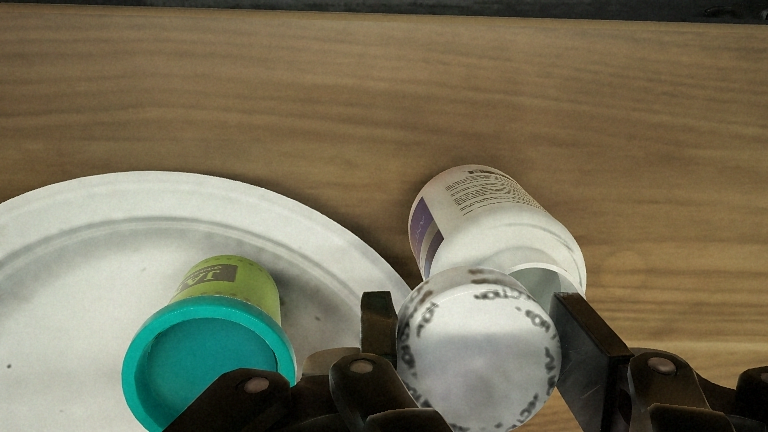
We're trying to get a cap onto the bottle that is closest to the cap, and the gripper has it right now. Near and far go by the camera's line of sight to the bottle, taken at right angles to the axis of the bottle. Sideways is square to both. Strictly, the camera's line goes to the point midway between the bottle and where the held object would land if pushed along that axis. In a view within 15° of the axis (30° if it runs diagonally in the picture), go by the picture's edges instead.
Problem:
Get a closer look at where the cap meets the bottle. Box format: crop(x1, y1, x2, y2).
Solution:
crop(280, 22, 690, 432)
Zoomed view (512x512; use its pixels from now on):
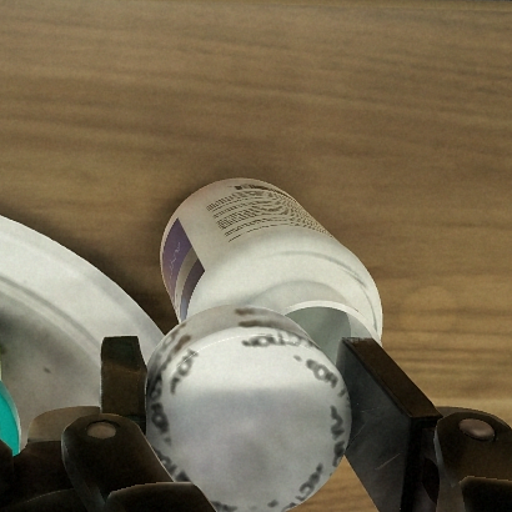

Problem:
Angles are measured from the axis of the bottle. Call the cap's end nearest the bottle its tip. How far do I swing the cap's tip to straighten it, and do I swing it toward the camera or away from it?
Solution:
4.8°, toward the camera

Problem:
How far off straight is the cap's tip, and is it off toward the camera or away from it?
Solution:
4.8°, away from the camera

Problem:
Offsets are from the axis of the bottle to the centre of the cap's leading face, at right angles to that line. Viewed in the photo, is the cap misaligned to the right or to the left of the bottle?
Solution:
Left

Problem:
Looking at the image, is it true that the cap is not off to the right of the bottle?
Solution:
Yes

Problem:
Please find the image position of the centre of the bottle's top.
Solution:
(312, 369)

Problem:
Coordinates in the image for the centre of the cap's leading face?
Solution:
(232, 390)

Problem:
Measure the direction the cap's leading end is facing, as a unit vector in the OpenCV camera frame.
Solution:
[-0.06, -0.22, 0.97]

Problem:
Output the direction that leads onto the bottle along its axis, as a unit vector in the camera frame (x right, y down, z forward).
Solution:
[-0.08, -0.30, 0.95]

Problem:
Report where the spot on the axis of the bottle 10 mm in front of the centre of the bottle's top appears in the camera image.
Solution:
(327, 391)

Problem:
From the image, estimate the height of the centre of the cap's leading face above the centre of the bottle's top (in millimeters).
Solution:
3.1 mm

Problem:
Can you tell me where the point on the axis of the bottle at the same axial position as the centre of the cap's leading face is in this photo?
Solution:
(317, 376)

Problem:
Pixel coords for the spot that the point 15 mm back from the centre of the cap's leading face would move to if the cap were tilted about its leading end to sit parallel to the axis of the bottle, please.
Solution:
(248, 427)

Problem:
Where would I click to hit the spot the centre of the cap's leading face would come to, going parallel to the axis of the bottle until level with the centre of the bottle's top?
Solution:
(229, 383)
